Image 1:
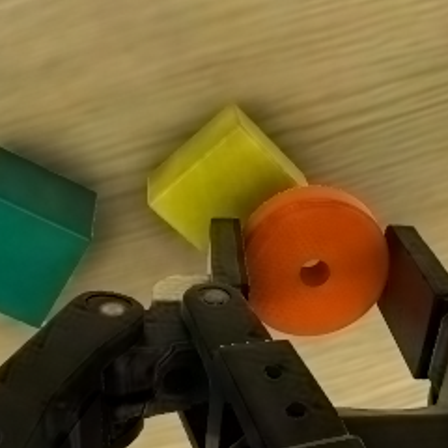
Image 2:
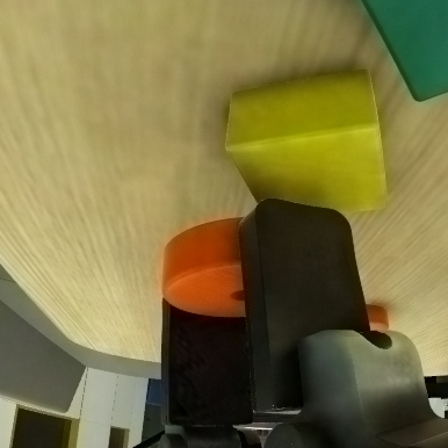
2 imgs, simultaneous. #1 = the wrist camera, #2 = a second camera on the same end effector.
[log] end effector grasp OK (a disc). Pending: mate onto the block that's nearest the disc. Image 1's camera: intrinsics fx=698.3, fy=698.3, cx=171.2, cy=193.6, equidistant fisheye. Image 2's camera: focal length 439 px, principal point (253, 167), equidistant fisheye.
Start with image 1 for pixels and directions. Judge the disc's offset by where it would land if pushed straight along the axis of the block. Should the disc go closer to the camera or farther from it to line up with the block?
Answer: Closer
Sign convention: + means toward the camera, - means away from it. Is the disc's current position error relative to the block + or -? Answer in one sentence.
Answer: The error is -.
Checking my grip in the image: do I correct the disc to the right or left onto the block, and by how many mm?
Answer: Left, 14.9 mm
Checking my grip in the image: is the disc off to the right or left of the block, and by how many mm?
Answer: Right, 14.9 mm
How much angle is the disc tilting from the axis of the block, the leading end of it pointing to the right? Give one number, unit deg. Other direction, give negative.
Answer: +0.3
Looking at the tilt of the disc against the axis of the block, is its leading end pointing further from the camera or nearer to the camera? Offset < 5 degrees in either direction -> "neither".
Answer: Further
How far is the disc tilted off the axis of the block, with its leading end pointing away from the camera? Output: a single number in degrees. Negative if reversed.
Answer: +7.3
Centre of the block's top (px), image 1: (233, 204)
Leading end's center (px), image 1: (308, 253)
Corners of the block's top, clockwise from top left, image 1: (145, 205), (239, 124), (317, 203), (226, 276)
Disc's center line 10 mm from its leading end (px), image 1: (315, 272)
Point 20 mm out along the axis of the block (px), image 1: (242, 247)
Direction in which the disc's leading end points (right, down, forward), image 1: [0.01, -0.37, 0.93]
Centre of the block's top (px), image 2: (314, 182)
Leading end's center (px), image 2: (243, 253)
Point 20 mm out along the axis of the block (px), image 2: (316, 267)
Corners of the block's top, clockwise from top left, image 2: (222, 148), (379, 124), (388, 209), (266, 223)
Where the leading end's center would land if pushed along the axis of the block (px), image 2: (246, 209)
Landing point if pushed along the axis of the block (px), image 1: (300, 229)
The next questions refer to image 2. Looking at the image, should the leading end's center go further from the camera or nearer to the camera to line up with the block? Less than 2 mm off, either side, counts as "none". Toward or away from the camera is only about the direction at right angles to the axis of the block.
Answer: Nearer
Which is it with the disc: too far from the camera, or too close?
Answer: Too far from the camera, 12.3 mm.
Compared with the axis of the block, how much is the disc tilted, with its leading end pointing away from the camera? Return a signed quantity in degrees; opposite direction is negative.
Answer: -1.0
